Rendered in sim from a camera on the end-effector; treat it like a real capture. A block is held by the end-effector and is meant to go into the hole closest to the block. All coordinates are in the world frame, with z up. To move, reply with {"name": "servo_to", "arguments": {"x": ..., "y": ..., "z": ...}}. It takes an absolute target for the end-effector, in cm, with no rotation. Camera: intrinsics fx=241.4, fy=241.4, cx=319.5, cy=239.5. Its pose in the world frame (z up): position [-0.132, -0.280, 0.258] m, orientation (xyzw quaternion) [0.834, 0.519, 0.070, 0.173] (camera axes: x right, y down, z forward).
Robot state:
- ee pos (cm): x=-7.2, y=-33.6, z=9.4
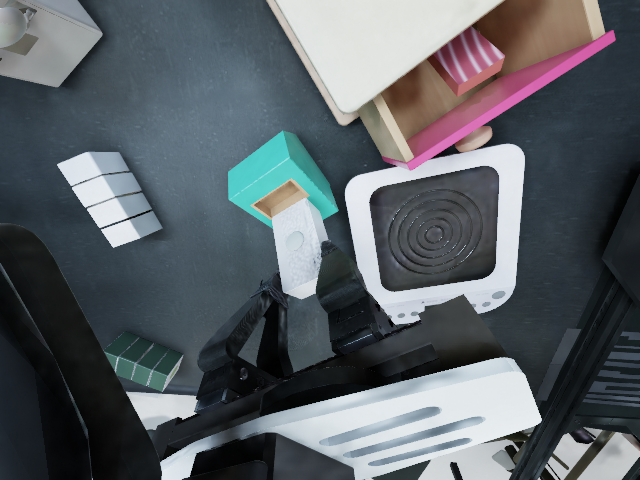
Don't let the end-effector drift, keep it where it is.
{"name": "servo_to", "arguments": {"x": -7.2, "y": -33.6, "z": 9.4}}
